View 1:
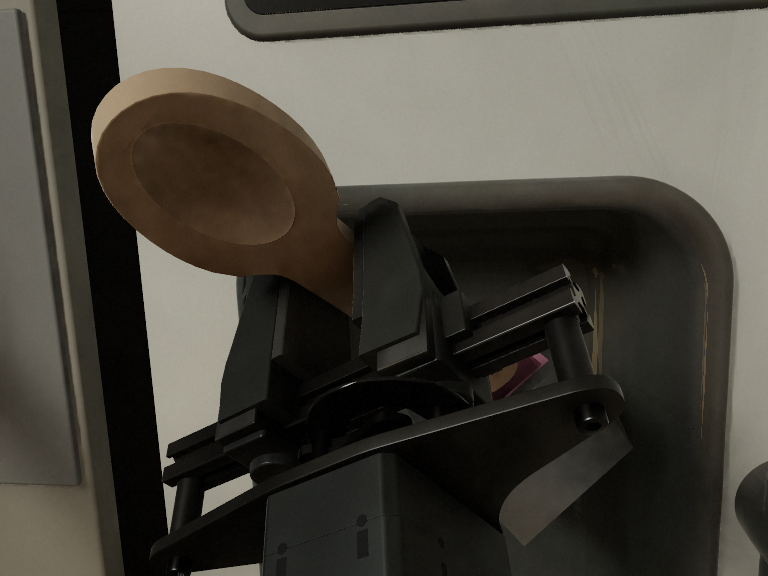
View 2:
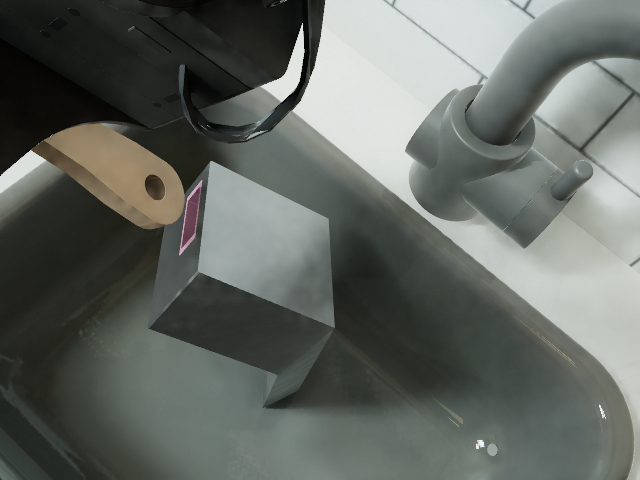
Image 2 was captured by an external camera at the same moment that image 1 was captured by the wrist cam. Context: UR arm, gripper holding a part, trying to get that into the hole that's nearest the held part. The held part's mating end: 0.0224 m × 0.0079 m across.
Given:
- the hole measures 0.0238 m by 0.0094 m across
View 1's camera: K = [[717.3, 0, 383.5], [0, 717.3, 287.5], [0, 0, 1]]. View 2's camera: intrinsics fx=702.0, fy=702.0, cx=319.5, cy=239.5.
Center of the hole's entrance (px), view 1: (507, 381)
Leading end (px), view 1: (495, 378)
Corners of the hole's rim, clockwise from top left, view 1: (474, 398), (526, 351), (541, 363), (487, 411)
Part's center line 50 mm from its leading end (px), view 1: (418, 324)
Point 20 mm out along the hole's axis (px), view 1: (478, 343)
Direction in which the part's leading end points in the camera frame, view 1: [0.53, 0.39, 0.75]
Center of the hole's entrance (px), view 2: (191, 216)
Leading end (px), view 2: (175, 209)
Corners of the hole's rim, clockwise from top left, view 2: (200, 185), (194, 233), (181, 249), (187, 201)
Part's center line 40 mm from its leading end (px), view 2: (81, 148)
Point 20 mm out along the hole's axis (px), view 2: (137, 192)
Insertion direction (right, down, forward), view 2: [0.81, 0.38, 0.45]
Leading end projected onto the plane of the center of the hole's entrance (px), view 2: (194, 217)
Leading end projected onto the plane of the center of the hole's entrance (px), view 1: (505, 391)

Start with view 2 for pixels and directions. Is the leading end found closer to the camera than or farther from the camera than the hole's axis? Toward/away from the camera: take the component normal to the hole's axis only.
Closer

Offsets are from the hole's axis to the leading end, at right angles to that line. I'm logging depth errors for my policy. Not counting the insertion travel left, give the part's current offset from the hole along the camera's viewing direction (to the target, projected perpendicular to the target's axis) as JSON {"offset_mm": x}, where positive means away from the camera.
{"offset_mm": -4}

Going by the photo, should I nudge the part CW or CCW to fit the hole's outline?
Nudge it 15.9° CCW.

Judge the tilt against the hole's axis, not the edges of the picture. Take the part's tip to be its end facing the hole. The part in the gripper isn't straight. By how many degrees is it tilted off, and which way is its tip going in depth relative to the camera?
21.1°, tip away from the camera

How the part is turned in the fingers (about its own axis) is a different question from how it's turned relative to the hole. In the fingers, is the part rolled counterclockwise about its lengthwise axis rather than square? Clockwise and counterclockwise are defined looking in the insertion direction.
Yes

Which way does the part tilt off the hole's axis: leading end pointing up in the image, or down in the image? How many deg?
Down, 7.3°

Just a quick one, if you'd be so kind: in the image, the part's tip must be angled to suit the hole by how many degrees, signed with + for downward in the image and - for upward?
-7.3°

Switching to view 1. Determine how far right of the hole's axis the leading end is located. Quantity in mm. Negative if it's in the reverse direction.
-3

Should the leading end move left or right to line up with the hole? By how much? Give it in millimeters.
Right, 3 mm
